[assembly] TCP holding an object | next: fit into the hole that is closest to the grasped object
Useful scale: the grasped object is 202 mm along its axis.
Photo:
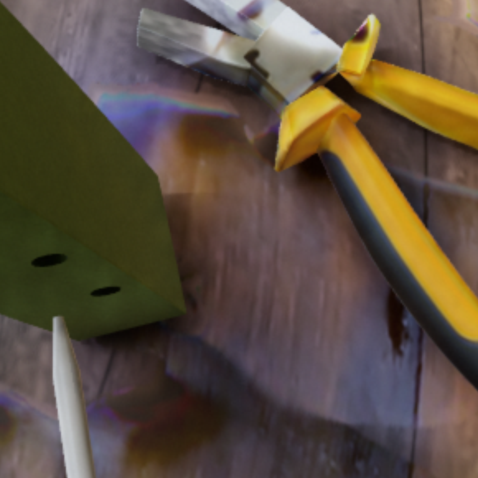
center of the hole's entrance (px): [49, 260]
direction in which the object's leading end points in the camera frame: [-0.16, -0.96, 0.24]
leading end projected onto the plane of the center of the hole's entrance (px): [49, 262]
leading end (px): [58, 317]
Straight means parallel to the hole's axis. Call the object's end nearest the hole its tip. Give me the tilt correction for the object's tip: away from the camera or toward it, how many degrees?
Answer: Toward the camera, 4°
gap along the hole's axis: 12 mm
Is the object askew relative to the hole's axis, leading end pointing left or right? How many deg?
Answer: right, 1 deg
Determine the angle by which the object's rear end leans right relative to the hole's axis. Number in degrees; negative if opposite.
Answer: -1
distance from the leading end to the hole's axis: 2 mm
